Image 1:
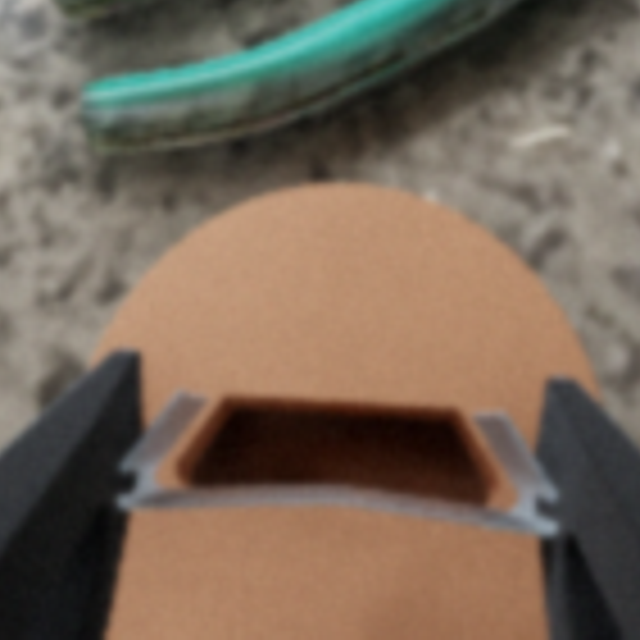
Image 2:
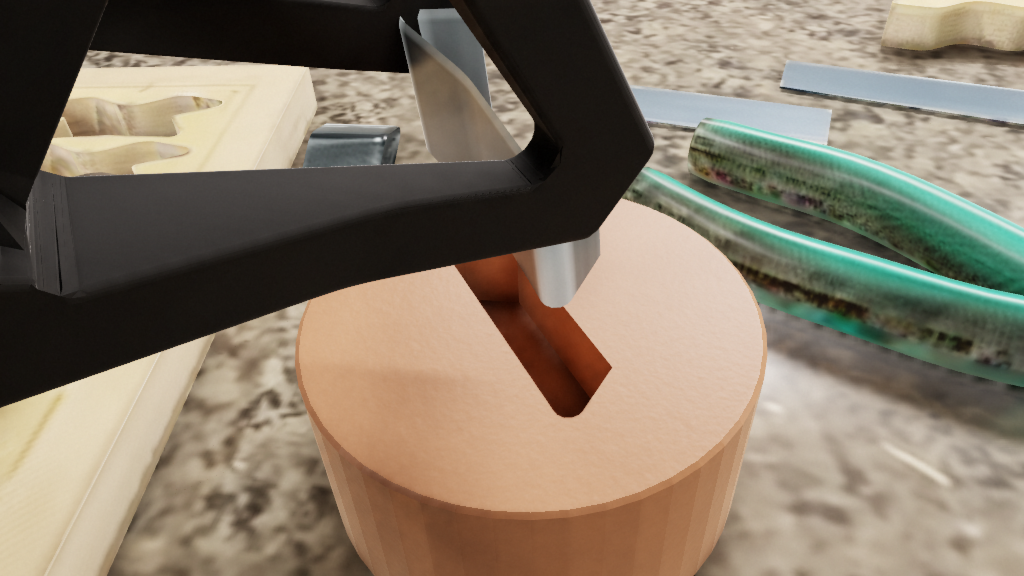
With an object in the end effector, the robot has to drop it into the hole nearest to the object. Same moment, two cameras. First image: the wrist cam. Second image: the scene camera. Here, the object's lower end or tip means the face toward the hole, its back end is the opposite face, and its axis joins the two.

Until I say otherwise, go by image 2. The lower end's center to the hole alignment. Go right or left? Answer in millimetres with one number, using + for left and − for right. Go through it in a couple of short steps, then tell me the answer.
Lower end at (511, 204), hole at (528, 314)
Gap along the axis ≈ 24.9 mm
Pushed straight in, it lands at (516, 320)
Its miss has a component of 12.1 px left
Scale that way ≈ 5.66 px/mm
Offset = 12.1 / 5.66 = 2.1 mm
Answer: -2.1
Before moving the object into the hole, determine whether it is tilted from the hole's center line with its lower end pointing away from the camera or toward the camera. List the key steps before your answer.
Lower end at (511, 204)
20 mm back along its center line: (495, 90)
If it were straight, that would be at (505, 84)
The difference has a component of 4.5 px toward the camera
At about 3.38 px/mm, that's 4.5 / 3.38 = 1.3 mm
Its back end leans asin(1.3 / 20) = 4° that way, so its lower end points away from the camera
Answer: away
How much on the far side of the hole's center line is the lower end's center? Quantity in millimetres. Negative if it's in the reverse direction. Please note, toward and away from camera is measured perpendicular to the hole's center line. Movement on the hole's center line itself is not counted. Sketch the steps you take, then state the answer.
Lower end at (511, 204), hole at (528, 314)
Gap along the axis ≈ 24.9 mm
Pushed straight in, it lands at (516, 320)
Its miss has a component of 6.0 px toward the camera
Scale that way ≈ 3.89 px/mm
Offset = 6.0 / 3.89 = 1.5 mm
Answer: -1.5
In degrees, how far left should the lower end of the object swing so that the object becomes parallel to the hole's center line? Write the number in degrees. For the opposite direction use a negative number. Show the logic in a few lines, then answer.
Lower end at (511, 204)
20 mm back along its center line: (495, 90)
If it were straight, that would be at (505, 84)
The difference has a component of 10.8 px left
At about 7.28 px/mm, that's 10.8 / 7.28 = 1.5 mm
Its back end leans asin(1.5 / 20) = 4° that way, so its lower end points right
Answer: +4
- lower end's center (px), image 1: (337, 454)
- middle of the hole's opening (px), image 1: (338, 448)
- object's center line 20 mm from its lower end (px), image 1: (338, 459)
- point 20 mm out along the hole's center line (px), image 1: (335, 435)
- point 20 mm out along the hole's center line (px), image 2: (525, 223)
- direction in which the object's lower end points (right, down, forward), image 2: [0.11, 0.70, 0.70]
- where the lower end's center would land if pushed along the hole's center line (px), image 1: (341, 468)
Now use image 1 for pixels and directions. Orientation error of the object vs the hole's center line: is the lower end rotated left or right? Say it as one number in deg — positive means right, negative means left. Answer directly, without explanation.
-1
